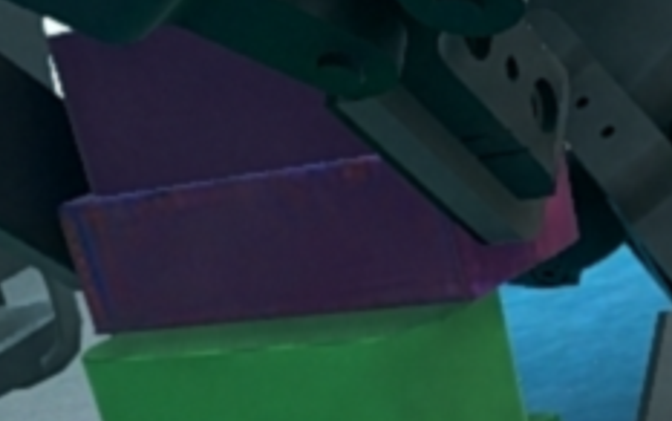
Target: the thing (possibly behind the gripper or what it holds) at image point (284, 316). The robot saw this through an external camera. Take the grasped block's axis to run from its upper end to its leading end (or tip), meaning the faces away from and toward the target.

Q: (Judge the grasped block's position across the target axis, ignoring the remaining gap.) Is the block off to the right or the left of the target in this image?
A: The right

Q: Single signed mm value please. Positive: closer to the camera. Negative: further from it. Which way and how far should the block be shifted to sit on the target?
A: 4

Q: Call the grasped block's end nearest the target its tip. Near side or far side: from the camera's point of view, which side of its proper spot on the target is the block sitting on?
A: Far side
